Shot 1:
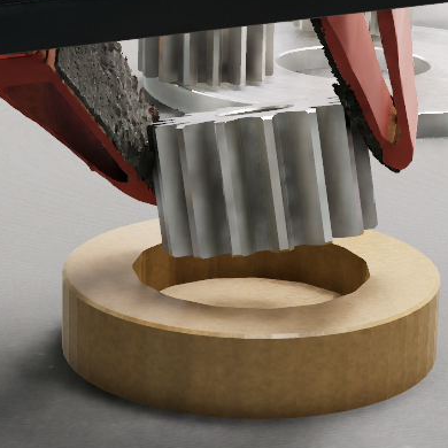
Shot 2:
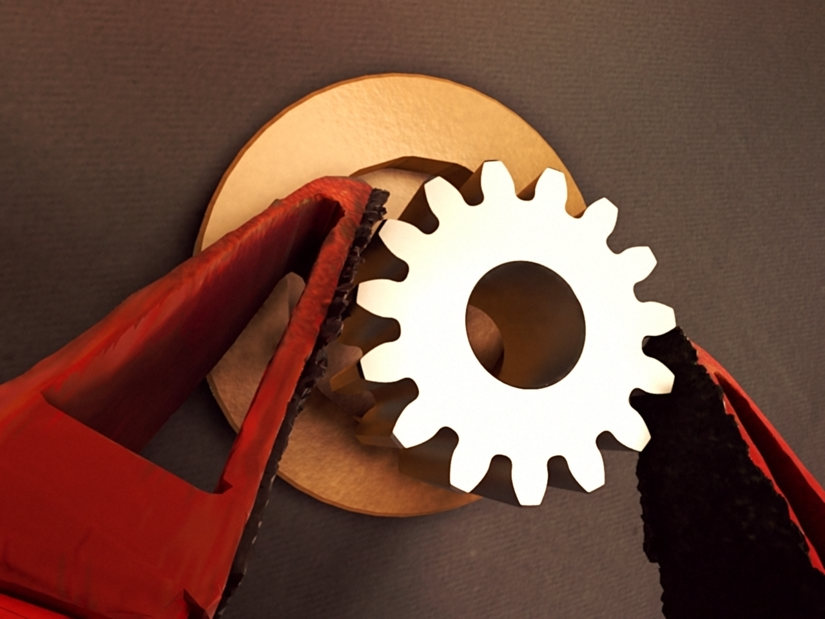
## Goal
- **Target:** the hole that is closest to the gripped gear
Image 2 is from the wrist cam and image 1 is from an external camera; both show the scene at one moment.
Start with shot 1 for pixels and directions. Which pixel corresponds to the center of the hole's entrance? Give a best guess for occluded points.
[251, 267]

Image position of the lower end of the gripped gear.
[271, 238]

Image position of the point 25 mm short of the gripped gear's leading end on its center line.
[254, 111]

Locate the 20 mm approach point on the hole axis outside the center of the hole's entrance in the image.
[254, 171]

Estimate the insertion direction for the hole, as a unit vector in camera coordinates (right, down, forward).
[-0.03, 0.96, 0.27]

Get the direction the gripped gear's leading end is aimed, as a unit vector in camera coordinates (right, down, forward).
[0.13, 0.99, 0.10]

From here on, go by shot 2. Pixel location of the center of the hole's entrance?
[426, 296]

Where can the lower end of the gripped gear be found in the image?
[458, 350]

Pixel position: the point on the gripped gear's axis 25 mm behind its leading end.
[526, 324]

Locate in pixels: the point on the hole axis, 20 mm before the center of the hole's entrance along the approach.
[481, 295]

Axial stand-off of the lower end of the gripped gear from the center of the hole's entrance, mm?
8.9 mm

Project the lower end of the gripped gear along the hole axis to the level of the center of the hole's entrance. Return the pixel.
[436, 346]

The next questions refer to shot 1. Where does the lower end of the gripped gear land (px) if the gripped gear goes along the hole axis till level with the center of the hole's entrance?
[269, 281]

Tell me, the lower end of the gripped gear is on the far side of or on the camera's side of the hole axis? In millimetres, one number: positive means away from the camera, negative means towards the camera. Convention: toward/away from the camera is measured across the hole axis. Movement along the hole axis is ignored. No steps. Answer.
-8.0

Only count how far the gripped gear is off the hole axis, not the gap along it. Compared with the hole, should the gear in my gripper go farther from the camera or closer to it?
It should go farther from the camera.

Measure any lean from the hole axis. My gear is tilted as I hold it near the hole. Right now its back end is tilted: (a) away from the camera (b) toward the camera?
a

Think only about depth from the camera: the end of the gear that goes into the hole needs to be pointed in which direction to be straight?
Away from the camera

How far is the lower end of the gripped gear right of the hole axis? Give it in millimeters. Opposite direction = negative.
3.7

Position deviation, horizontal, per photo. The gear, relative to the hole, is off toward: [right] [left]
Right

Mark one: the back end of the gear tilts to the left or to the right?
left

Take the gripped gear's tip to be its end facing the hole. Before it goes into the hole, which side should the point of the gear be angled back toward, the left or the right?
It should be angled back toward the left.
